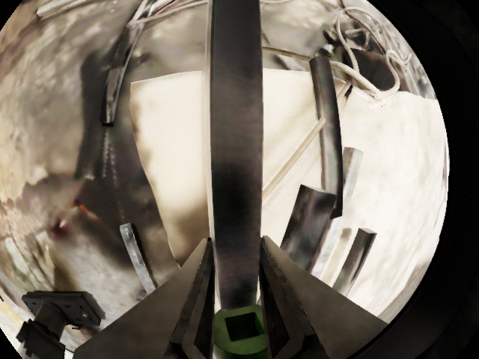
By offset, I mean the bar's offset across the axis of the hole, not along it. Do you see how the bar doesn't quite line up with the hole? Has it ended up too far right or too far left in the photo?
It's ended up too far left.
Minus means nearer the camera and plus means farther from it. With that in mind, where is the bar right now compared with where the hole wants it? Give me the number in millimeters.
+9 mm
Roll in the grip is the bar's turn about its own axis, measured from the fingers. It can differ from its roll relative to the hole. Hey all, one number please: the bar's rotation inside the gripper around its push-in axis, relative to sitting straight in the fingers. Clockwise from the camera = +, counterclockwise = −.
-14°
